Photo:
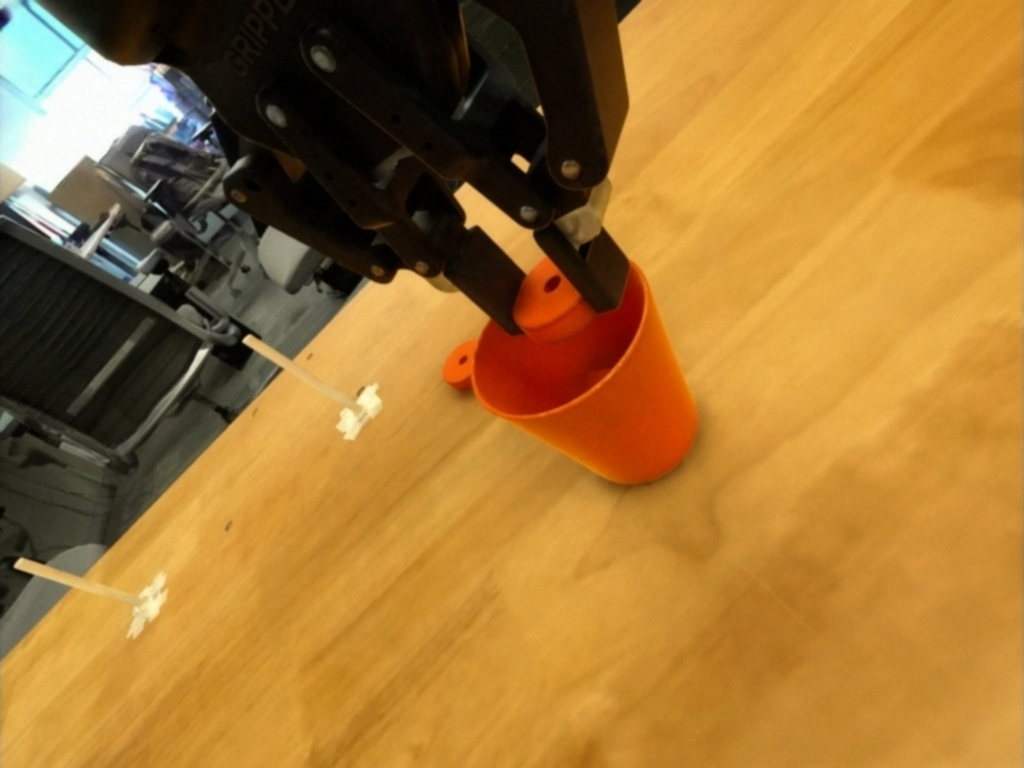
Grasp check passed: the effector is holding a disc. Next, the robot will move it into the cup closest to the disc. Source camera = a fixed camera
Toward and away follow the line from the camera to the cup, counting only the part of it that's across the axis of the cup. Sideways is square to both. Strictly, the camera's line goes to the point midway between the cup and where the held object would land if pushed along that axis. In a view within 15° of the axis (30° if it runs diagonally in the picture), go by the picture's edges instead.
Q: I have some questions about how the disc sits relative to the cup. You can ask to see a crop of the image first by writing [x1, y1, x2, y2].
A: [310, 100, 800, 590]
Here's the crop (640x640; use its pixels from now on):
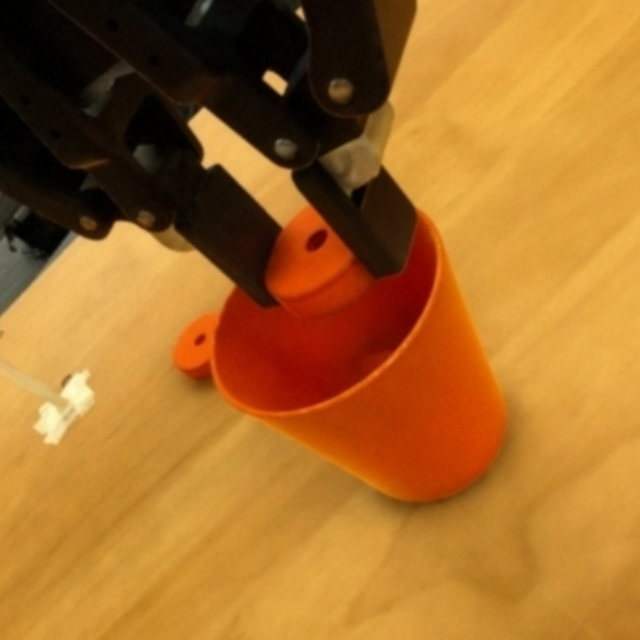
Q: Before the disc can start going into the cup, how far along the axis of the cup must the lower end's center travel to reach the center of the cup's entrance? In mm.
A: 12 mm
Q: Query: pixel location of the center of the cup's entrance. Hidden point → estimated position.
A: (315, 299)
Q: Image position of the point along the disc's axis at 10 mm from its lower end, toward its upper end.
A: (317, 241)
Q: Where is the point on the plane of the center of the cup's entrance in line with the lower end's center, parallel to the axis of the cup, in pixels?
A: (360, 290)
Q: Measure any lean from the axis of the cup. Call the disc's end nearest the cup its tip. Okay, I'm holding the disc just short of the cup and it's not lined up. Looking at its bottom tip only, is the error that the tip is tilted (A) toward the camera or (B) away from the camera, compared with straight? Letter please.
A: A
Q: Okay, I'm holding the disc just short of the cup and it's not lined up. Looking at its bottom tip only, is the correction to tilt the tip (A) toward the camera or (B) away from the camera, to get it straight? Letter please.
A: B
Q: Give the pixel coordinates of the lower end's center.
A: (339, 263)
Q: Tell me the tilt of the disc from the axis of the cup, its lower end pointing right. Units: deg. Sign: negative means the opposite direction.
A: 5
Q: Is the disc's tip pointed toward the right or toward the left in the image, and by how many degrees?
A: Toward the right, 5°
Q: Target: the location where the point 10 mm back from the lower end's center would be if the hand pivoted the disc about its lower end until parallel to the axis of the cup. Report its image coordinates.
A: (320, 239)
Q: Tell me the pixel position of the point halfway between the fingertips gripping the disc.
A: (340, 268)
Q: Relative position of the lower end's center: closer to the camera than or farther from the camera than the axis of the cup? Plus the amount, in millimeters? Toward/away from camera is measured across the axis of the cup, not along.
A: Closer, 10 mm
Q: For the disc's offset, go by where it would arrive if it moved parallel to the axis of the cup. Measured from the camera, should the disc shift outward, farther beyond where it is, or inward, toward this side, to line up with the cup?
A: Outward
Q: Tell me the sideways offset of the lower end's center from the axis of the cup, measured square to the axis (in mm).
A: 15 mm
